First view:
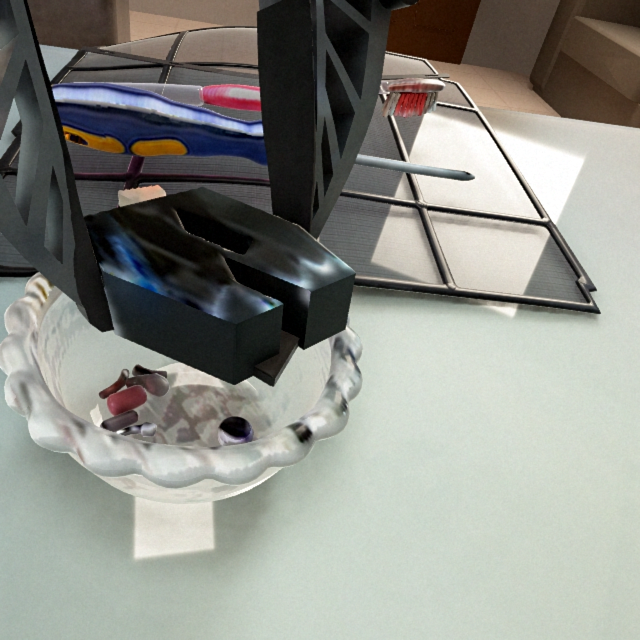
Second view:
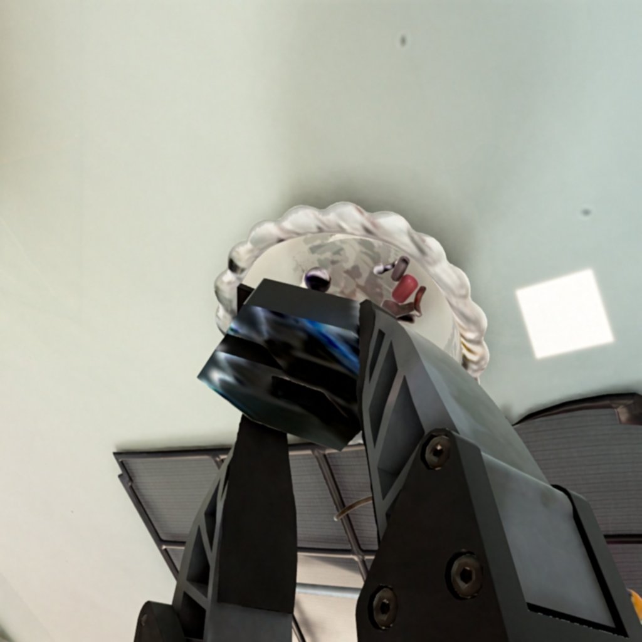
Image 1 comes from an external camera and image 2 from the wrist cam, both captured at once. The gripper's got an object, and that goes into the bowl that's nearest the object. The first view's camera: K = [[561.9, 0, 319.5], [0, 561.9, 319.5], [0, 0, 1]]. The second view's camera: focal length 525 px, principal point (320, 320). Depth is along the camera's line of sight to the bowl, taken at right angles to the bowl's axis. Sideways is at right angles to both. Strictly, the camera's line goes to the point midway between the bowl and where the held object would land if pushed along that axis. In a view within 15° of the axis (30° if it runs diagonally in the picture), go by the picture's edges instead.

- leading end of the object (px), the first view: (214, 306)
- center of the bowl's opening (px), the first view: (193, 323)
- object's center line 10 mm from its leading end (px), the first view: (216, 271)
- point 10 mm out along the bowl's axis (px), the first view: (195, 293)
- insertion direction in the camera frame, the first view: [-0.17, 0.75, 0.64]
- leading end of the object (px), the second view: (310, 347)
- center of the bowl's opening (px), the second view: (341, 343)
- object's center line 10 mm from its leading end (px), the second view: (300, 366)
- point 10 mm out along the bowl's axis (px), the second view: (332, 359)
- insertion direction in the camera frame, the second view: [0.28, -0.48, 0.83]
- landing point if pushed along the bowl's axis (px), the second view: (320, 328)
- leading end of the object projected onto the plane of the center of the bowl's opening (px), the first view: (212, 341)
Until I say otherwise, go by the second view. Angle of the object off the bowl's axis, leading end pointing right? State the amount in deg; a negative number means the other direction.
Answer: -1
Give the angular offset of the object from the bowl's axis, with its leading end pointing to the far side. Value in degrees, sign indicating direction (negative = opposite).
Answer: -1
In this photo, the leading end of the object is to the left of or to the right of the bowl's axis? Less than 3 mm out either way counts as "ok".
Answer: left
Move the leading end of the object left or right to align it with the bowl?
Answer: right
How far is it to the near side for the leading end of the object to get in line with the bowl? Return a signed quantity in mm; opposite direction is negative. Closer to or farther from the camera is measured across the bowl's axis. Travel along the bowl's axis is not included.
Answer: -1.3
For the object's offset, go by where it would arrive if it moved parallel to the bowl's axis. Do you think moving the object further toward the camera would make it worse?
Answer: Yes
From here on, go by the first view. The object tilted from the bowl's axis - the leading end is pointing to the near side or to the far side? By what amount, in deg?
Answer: 1 degree to the near side
